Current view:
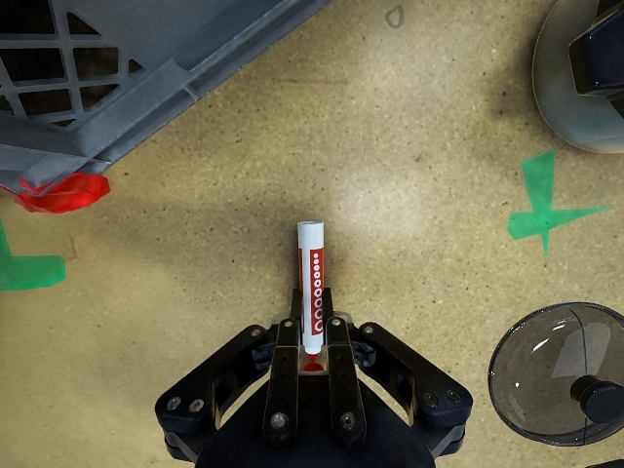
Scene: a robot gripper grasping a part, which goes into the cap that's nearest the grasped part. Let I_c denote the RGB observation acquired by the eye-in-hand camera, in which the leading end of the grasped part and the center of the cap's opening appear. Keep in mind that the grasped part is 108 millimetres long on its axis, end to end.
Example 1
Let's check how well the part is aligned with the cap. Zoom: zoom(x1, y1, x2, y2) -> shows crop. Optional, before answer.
zoom(260, 300, 360, 400)
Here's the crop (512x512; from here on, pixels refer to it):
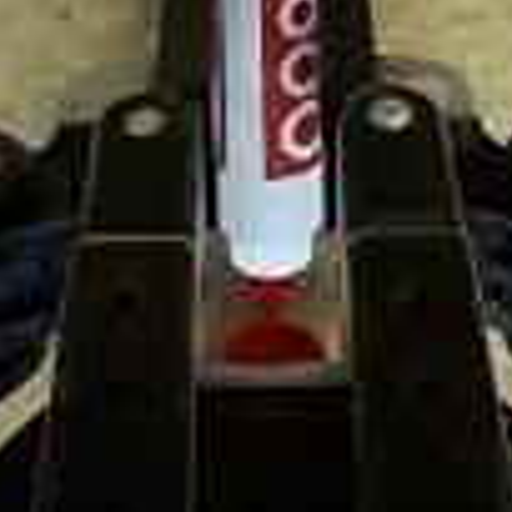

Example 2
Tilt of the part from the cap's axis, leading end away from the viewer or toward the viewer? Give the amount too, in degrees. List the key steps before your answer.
Leading end at (271, 312)
30 mm back along its center line: (268, 126)
If it were straight, that would be at (266, 125)
The difference has a component of 0.8 px toward the viewer
At about 3.46 px/mm, that's 0.8 / 3.46 = 0.2 mm
Its rear end leans asin(0.2 / 30) = 0° that way
So: 0°

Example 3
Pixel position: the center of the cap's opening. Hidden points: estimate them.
(272, 356)

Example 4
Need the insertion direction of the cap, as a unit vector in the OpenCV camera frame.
[0.03, 0.99, 0.15]

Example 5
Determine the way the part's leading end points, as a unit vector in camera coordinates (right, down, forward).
[0.02, 0.99, 0.16]

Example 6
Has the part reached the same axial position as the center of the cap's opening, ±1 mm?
no

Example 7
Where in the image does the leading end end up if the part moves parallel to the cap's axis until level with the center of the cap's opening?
(272, 349)

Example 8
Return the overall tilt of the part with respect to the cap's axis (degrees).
1°
